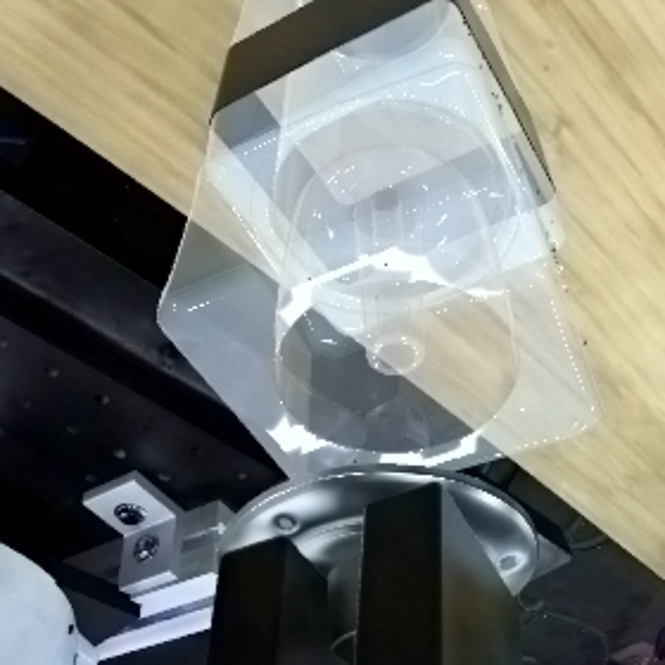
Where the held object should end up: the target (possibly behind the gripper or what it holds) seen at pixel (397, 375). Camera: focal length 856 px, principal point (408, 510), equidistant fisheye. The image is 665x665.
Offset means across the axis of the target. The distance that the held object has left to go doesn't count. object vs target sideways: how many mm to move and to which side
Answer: 3.2 mm, right
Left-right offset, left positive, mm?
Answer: 3.2 mm
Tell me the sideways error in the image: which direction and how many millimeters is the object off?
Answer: Left, 3.2 mm
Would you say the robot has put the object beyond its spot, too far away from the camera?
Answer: No
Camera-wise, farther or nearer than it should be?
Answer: Nearer
